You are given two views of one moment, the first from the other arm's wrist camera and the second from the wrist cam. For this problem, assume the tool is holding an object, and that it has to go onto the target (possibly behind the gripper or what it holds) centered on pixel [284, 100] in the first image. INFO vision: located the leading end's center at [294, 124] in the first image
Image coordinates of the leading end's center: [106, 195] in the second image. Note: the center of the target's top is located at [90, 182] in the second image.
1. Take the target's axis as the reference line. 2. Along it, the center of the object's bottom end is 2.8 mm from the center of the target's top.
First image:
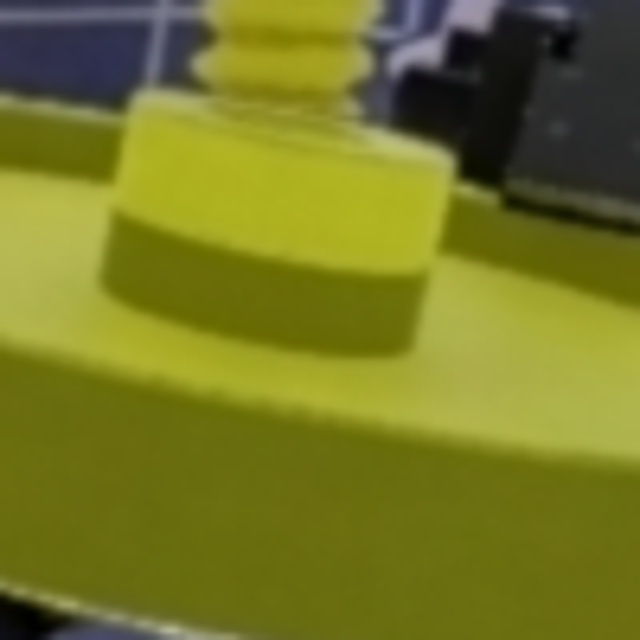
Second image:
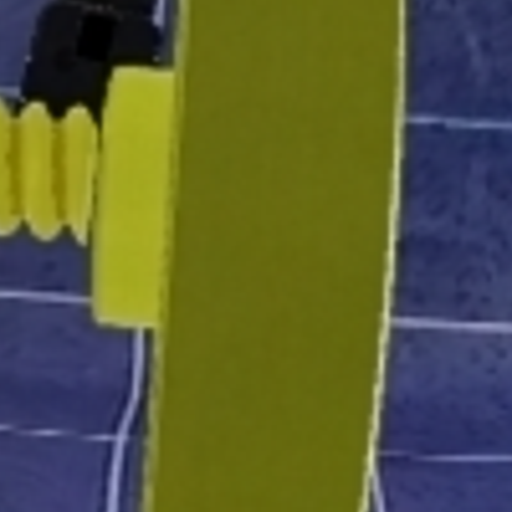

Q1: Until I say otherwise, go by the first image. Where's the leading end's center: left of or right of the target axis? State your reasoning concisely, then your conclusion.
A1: Leading end at [294, 124], target at [284, 100]
Gap along the axis ≈ 2.8 mm
Pushed straight on, it lands at [298, 102]
Its miss has a component of 14.1 px right
Scale that way ≈ 7.98 px/mm
Offset = 14.1 / 7.98 = 1.8 mm
Answer: Right
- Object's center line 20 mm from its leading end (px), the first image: [262, 281]
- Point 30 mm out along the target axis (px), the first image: [242, 336]
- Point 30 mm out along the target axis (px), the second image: [276, 199]
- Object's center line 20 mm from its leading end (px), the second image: [231, 203]
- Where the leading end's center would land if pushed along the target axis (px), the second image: [88, 193]
